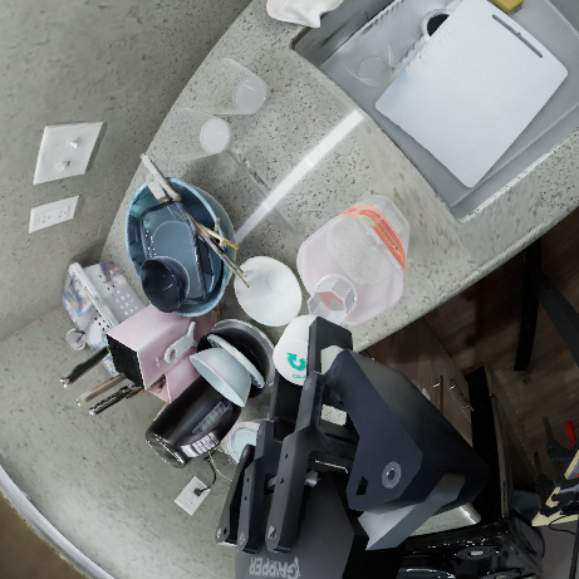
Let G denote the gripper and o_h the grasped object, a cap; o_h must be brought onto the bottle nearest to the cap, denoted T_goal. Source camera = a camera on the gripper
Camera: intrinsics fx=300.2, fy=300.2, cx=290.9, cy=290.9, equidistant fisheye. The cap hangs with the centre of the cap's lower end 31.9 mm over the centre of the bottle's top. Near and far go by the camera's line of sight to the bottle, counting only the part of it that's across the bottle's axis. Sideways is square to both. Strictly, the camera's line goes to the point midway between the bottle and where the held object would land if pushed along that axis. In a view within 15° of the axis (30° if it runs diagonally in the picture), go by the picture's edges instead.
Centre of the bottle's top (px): [326, 308]
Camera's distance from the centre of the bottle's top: 19.6 cm
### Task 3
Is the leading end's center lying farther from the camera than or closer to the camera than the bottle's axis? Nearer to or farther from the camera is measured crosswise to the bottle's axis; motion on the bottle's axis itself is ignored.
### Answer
Farther
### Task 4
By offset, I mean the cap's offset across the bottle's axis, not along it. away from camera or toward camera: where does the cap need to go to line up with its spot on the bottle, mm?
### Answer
toward camera, 3.3 mm
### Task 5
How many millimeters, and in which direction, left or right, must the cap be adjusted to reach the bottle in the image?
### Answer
3.8 mm, left
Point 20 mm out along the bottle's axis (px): [317, 322]
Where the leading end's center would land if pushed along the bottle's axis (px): [329, 314]
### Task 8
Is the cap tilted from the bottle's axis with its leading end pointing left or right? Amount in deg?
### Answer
Left, 2°
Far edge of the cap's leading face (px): [301, 358]
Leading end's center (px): [313, 340]
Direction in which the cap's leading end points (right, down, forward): [0.36, -0.39, 0.85]
